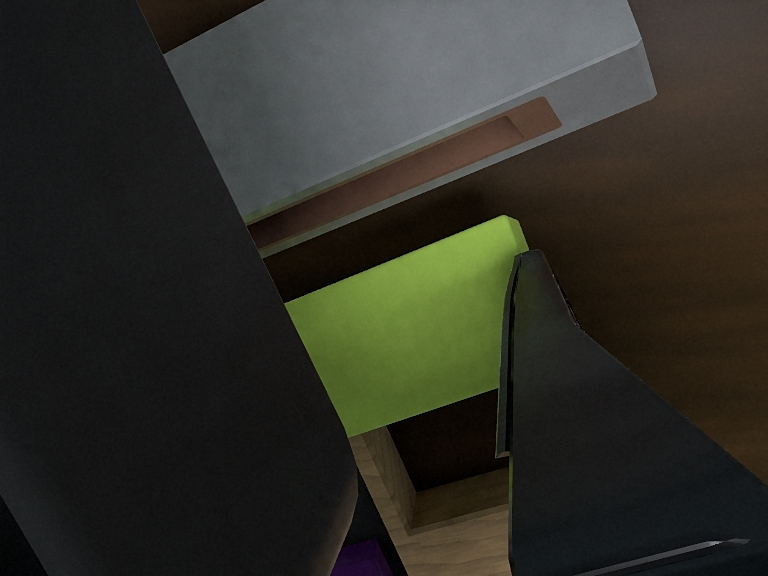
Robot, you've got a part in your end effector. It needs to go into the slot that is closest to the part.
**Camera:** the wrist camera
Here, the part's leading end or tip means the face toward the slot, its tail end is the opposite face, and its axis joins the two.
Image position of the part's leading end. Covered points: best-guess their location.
(372, 272)
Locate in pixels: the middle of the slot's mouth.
(363, 191)
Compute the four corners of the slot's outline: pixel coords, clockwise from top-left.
(210, 241), (506, 114), (525, 138), (246, 253)
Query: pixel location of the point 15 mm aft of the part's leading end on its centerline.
(398, 348)
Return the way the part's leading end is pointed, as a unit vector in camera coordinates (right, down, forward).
[-0.32, -0.94, 0.12]
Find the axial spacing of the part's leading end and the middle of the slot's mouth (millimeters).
10.7
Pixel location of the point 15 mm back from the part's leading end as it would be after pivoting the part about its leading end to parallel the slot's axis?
(392, 349)
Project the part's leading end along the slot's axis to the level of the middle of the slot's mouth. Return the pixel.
(358, 219)
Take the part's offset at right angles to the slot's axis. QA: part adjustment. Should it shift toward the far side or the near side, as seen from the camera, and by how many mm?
Near side, 13.1 mm
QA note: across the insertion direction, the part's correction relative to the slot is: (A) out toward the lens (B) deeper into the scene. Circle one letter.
A
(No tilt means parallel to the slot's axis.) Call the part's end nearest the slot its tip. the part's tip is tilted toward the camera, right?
yes
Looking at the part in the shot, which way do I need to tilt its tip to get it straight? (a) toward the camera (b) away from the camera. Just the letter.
b
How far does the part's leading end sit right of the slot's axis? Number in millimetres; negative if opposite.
-2.3
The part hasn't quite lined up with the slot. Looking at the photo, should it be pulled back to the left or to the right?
It should be pulled back to the right.
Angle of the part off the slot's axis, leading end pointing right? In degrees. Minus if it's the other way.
-4
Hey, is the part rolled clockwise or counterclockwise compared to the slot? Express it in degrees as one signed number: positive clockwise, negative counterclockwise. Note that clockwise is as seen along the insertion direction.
0
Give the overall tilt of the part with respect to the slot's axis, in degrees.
9
